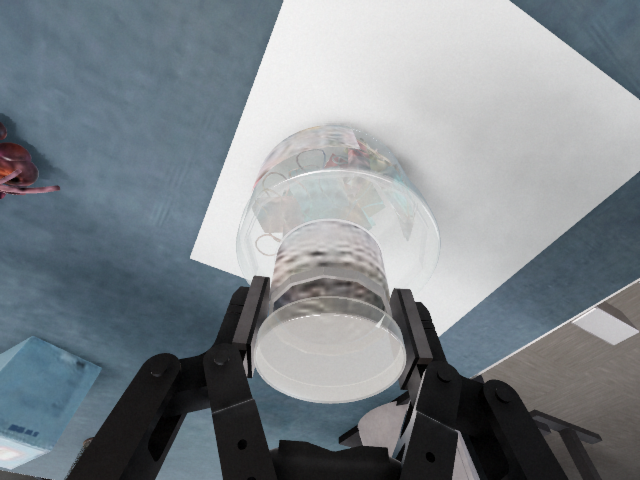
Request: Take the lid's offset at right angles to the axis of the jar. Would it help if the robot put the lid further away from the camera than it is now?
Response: No
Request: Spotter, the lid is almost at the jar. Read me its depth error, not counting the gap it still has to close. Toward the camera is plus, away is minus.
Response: -4.3 mm
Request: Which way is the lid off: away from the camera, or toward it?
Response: away
